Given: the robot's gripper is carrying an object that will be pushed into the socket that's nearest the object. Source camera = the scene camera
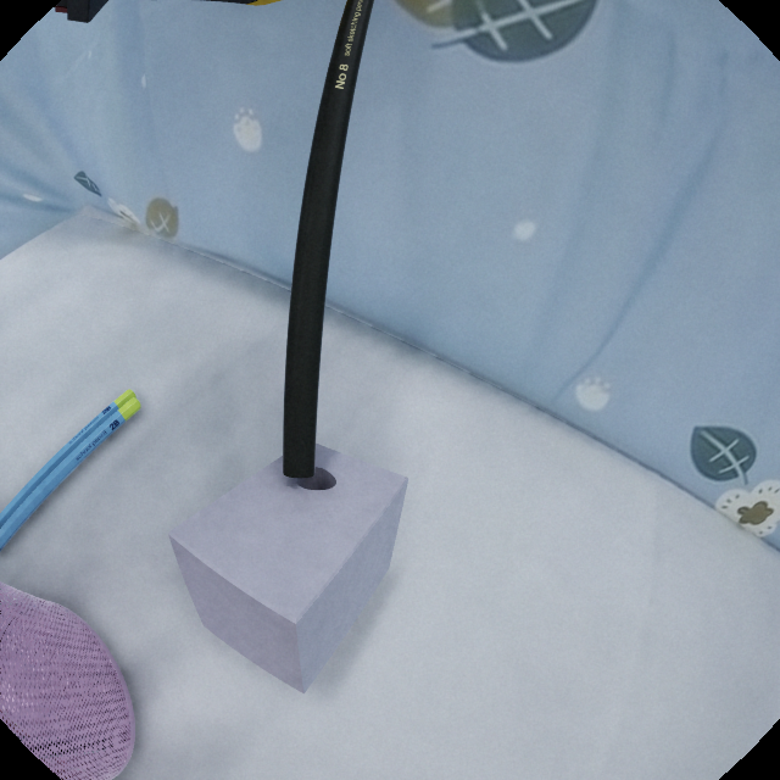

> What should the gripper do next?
Tilt the object's back end 10° towards the camera, pivoting on its leading end. Move the object 4.1 mm right and 2.1 mm away from the camera. Then push it straight in.
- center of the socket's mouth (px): (316, 478)
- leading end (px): (298, 471)
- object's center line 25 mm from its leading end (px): (303, 360)
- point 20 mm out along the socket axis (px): (320, 401)
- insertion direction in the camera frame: [-0.14, 0.93, 0.35]
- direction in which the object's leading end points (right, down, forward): [-0.10, 0.98, 0.19]
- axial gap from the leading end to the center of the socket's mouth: 3.3 mm
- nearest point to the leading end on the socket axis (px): (316, 467)
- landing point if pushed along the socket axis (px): (298, 483)
